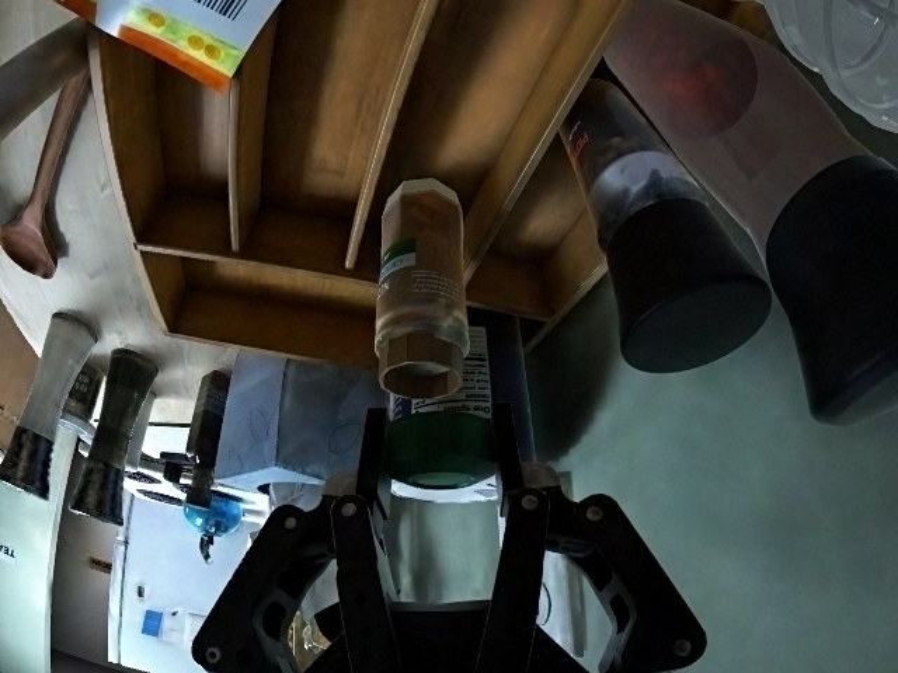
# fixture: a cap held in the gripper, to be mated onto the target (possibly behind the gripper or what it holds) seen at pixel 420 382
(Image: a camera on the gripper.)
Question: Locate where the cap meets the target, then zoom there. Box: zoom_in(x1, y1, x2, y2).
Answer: zoom_in(320, 240, 570, 490)
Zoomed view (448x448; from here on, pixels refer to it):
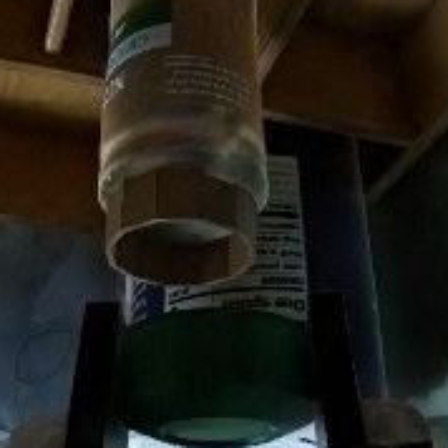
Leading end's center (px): (216, 346)
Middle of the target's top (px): (180, 255)
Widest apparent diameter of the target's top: 152 px
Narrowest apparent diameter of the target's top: 69 px
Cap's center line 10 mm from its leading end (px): (217, 393)
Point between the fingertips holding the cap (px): (216, 321)
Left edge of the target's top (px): (103, 255)
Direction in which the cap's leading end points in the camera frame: [-0.02, -0.82, 0.57]
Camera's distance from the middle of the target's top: 17.0 cm
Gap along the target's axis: 25 mm
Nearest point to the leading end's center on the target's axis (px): (180, 360)
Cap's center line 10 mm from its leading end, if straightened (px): (217, 393)
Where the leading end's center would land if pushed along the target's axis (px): (214, 237)
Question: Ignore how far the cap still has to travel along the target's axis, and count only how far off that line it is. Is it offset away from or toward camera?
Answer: Toward
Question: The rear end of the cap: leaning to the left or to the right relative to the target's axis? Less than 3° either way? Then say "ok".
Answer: ok
